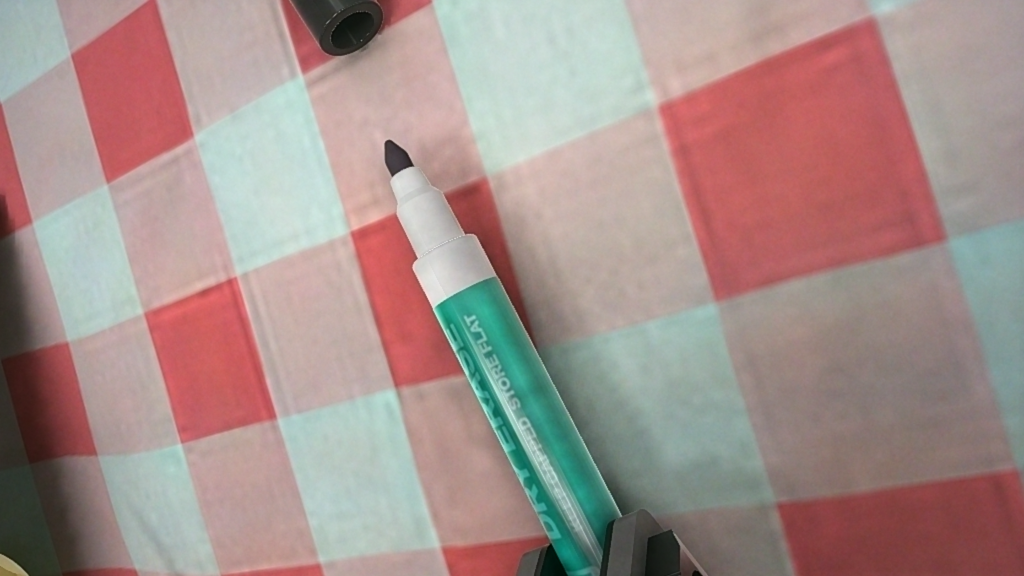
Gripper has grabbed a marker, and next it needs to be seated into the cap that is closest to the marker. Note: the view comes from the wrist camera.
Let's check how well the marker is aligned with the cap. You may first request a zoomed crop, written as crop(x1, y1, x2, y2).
crop(210, 0, 570, 360)
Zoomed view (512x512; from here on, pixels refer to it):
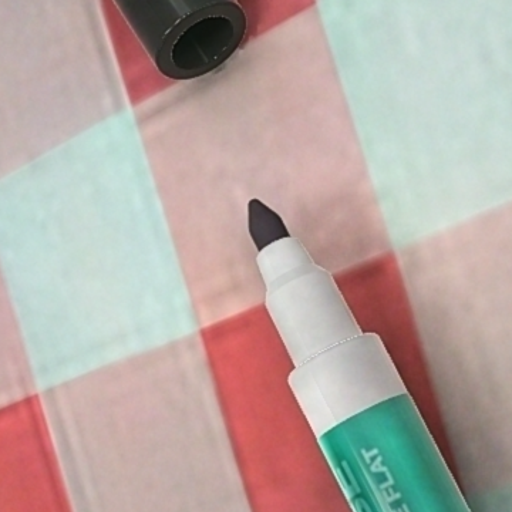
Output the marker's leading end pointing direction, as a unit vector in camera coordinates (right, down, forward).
[-0.46, -0.88, 0.10]
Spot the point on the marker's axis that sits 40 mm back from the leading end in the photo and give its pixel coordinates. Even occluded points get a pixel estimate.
x=375, y=440
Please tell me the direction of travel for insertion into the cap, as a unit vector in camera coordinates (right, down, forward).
[-0.56, -0.81, 0.18]
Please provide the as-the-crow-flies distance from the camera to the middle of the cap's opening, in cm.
17.9 cm
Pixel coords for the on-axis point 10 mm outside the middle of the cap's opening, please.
x=236, y=91
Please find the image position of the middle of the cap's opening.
x=203, y=43
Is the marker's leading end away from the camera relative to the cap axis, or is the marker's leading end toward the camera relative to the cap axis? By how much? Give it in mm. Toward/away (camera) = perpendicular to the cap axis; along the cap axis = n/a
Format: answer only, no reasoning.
toward, 5.4 mm
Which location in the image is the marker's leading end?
x=252, y=200
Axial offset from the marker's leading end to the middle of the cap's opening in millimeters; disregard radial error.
28.7 mm
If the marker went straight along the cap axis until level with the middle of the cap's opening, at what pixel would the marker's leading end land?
x=151, y=54
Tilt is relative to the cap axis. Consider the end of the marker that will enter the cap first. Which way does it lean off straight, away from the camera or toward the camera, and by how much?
Toward the camera, 4°
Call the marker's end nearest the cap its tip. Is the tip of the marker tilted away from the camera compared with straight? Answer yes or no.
no
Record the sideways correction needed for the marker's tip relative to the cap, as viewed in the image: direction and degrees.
Left, 7°
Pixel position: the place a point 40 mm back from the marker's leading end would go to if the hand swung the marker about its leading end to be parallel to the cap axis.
x=403, y=419
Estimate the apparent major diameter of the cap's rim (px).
70 px
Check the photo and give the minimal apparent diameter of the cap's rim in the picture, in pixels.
40 px
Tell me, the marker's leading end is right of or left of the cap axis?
left
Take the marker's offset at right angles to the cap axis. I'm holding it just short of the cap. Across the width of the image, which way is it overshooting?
To the left.
